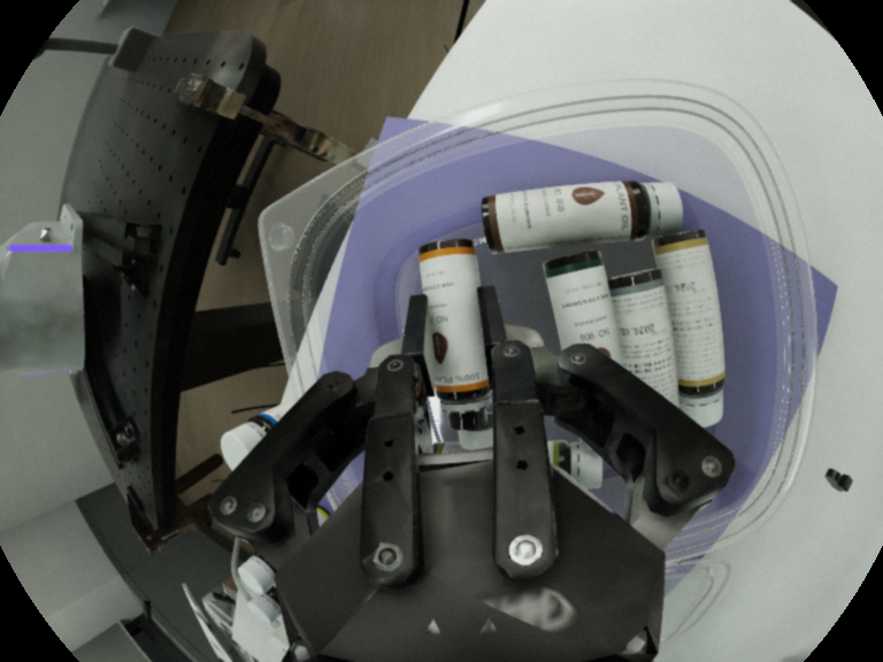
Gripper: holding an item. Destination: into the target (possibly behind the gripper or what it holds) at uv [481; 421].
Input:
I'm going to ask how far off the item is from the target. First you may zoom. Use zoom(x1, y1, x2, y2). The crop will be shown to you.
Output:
zoom(380, 320, 570, 510)
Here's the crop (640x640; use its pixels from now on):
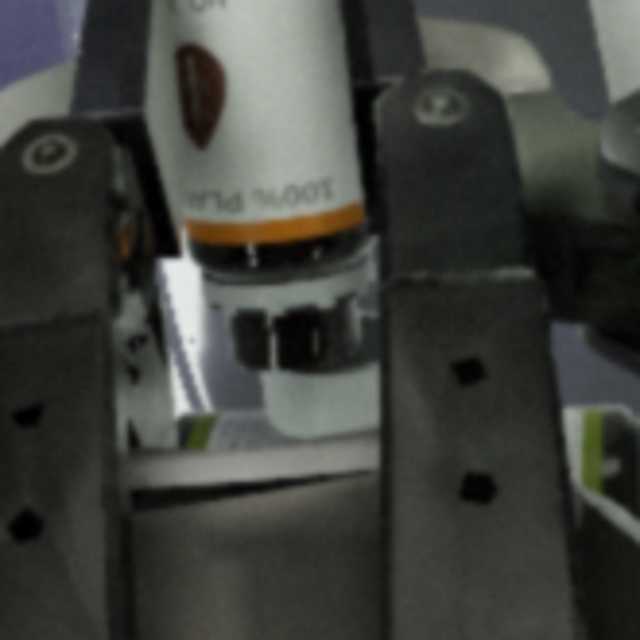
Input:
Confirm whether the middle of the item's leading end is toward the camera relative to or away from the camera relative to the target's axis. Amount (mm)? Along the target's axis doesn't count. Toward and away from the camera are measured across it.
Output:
5 mm toward
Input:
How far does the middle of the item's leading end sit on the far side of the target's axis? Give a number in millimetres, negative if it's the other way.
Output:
-5
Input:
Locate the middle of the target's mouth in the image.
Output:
(340, 341)
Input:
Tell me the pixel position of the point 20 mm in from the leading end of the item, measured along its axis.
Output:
(277, 198)
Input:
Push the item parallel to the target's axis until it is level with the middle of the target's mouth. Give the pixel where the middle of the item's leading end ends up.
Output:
(297, 359)
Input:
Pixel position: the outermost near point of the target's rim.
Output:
(344, 368)
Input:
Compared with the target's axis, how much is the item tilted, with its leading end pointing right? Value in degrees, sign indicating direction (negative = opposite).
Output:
1
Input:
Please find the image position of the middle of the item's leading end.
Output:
(296, 350)
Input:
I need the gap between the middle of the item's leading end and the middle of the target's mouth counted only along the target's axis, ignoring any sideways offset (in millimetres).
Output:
1
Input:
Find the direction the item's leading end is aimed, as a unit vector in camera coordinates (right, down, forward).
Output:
[0.13, 0.99, 0.03]
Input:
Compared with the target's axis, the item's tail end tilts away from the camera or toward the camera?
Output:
Away
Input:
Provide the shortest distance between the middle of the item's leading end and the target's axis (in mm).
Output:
7
